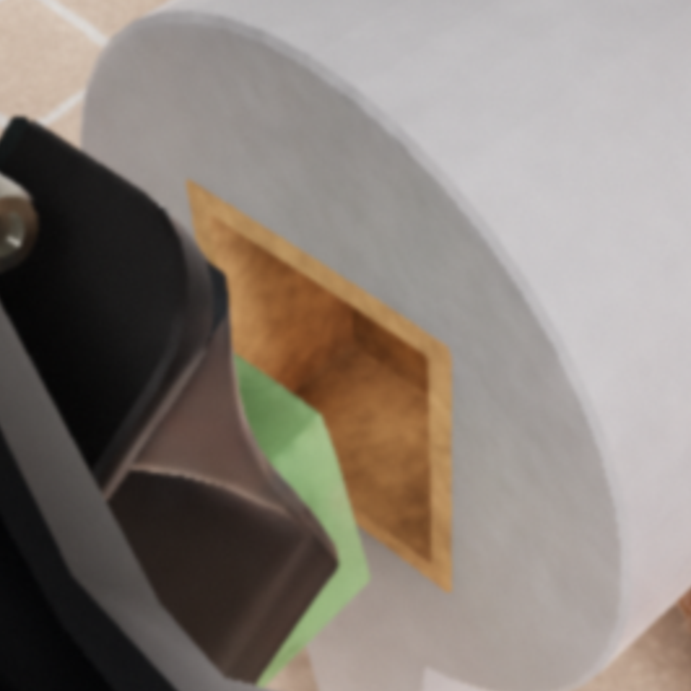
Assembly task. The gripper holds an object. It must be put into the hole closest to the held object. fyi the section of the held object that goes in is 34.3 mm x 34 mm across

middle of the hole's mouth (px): (323, 394)
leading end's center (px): (252, 428)
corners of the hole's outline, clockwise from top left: (205, 209), (427, 355), (433, 566), (244, 424)
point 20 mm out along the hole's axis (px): (199, 486)
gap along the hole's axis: 10.9 mm
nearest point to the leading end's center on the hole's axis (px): (257, 443)
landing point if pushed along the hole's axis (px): (319, 380)
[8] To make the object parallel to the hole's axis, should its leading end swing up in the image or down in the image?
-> down
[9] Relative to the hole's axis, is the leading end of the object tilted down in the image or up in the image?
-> up
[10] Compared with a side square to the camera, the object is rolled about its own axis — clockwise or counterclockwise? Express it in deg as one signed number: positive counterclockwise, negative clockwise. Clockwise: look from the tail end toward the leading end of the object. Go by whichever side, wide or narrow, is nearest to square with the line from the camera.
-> 36
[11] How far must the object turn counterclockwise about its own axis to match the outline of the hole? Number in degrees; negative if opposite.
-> 0
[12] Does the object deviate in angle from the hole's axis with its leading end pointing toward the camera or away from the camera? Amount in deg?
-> 7° toward
